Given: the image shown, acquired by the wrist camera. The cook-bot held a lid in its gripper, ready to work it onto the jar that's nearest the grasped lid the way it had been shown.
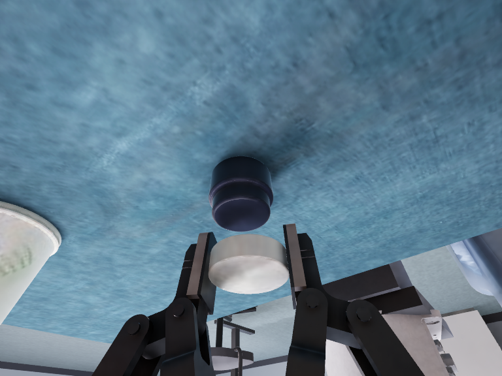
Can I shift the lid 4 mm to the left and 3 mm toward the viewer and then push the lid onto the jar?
Yes. It's already straight, so go ahead.
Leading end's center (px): [248, 255]
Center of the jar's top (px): [241, 216]
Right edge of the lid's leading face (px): [286, 255]
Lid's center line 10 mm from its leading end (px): [248, 273]
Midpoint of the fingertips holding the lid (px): [249, 245]
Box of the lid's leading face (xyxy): [210, 233, 286, 273]
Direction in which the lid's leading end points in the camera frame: [-0.01, -0.71, 0.71]
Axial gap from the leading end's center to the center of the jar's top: 24 mm
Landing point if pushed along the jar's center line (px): [247, 219]
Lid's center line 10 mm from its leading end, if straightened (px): [249, 273]
